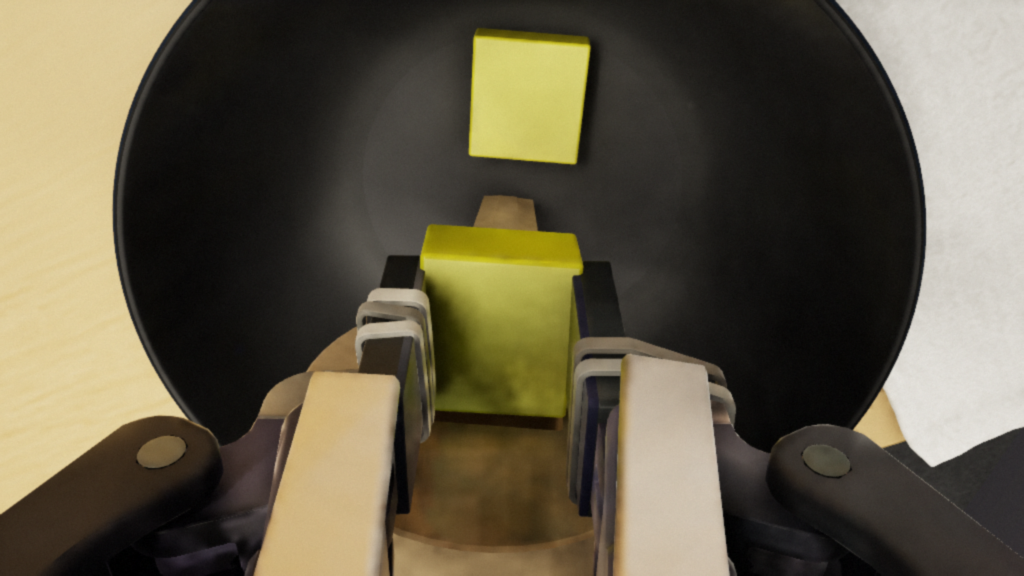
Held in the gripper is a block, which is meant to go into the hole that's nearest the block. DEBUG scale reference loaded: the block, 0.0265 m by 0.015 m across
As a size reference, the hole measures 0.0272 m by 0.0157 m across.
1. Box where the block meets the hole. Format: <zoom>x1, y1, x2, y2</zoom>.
<zoom>320, 140, 600, 420</zoom>
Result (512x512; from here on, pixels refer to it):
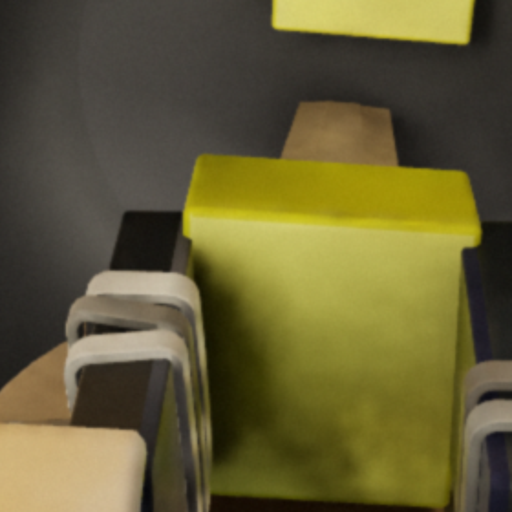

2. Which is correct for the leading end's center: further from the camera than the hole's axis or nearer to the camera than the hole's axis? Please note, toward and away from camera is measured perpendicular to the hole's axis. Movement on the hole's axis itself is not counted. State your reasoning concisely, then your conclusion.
Leading end at (313, 462), hole at (310, 470)
Gap along the axis ≈ 2.2 mm
Pushed straight in, it lands at (311, 480)
Its miss has a component of 9.4 px nearer to the camera
Scale that way ≈ 6.24 px/mm
Offset = 9.4 / 6.24 = 1.5 mm
Final answer: nearer

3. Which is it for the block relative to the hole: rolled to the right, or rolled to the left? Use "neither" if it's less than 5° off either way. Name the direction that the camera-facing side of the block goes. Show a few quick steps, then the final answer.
Across its leading end, its midline runs from (181, 455) to (443, 470)
Matched to the hole, that would run from (181, 452) to (444, 473)
So it's rolled about 2° to the right
Final answer: neither

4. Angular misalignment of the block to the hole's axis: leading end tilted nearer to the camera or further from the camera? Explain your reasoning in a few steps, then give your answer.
If it were straight, the block would be seen about 52° from end-on
It's seen about 58° from end-on
Its tail end leans 58 - 52 = 6° further from the camera, so its leading end points nearer to the camera
Final answer: nearer

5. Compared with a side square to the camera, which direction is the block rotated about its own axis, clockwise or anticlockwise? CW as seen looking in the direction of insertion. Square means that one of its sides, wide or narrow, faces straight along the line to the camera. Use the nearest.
anticlockwise

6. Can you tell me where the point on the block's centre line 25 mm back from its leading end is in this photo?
(330, 234)

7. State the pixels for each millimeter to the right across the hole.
9.8

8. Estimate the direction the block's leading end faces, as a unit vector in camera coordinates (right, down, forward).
[-0.08, 0.91, 0.41]

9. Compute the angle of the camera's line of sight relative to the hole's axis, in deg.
51°

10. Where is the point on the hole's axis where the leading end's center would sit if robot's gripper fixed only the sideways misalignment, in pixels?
(312, 453)

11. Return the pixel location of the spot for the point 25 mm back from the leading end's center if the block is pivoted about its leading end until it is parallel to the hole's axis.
(328, 248)
